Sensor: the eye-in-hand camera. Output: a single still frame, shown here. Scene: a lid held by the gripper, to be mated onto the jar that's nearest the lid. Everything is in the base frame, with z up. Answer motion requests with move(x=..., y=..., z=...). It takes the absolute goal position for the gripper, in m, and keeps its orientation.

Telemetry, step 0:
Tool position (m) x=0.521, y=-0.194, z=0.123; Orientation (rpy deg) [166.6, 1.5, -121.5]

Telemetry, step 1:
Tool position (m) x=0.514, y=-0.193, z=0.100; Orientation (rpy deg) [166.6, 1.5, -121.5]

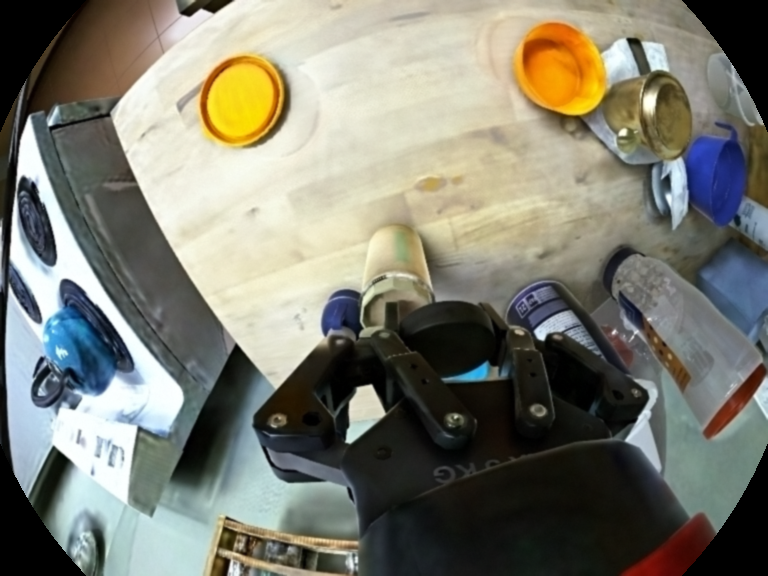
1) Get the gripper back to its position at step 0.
move(x=0.521, y=-0.194, z=0.123)
